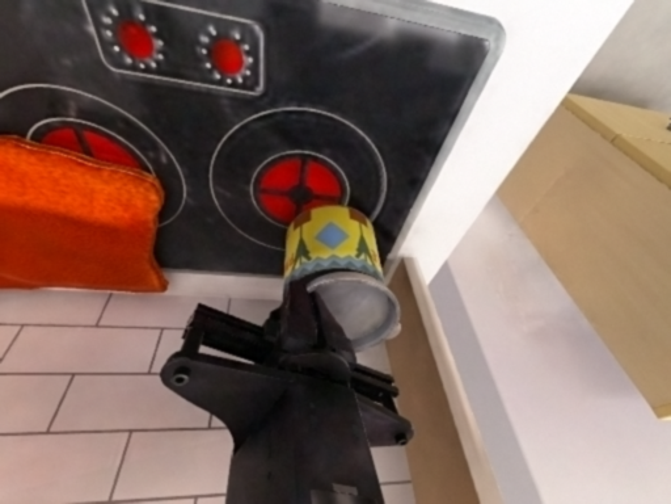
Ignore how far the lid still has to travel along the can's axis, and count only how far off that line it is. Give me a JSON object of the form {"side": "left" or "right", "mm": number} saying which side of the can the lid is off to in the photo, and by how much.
{"side": "right", "mm": 5}
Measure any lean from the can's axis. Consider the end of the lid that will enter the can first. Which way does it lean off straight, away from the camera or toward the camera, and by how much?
Away from the camera, 12°
